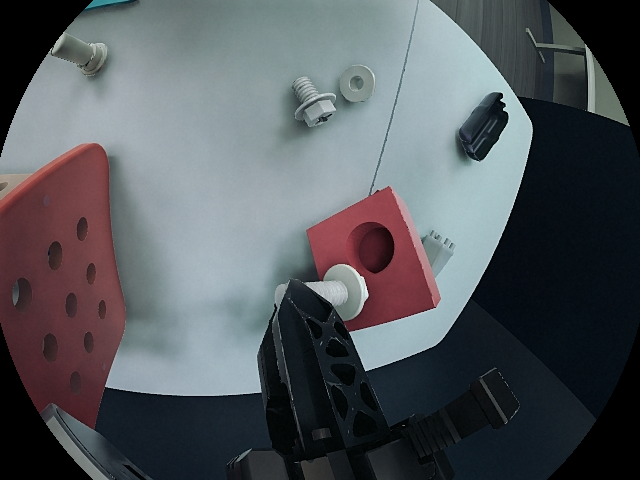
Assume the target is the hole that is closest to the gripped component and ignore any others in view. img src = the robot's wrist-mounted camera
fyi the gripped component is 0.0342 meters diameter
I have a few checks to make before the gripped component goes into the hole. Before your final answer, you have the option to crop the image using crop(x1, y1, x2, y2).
crop(230, 160, 470, 400)
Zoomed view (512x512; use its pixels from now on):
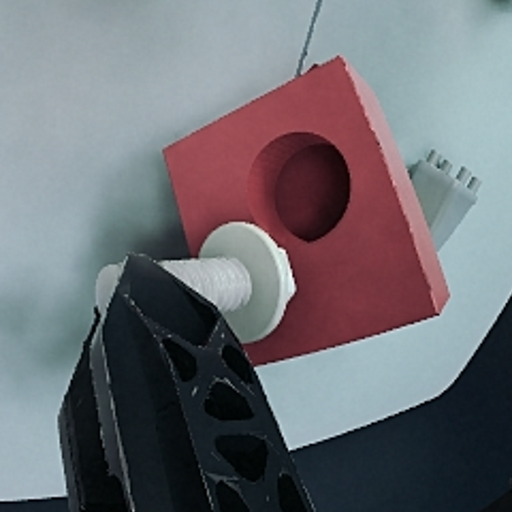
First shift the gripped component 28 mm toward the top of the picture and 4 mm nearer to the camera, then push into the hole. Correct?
Not yet. Tilt the gripped component's rear end 2 degrees toward the top of the picture and 15 degrees nearer to the camera, pivoting on its leading end. Then make that move, and push it straight in.
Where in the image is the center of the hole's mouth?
(296, 187)
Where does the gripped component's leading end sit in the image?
(265, 279)
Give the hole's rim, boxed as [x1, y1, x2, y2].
[246, 131, 350, 244]
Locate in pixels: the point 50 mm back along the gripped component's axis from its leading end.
(122, 295)
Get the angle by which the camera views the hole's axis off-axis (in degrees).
23 degrees
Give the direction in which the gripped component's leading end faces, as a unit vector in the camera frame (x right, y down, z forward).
[0.75, 0.07, 0.65]
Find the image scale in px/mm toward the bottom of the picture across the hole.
3.2
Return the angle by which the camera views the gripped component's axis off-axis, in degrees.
41 degrees
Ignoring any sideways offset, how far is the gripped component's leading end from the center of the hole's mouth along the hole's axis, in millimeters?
11 mm
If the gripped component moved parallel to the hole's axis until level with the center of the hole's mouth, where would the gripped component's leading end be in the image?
(280, 276)
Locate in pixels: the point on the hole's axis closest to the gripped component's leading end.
(282, 184)
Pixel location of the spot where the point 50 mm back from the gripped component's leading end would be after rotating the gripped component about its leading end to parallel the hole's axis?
(162, 295)
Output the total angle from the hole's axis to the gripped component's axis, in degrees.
15 degrees
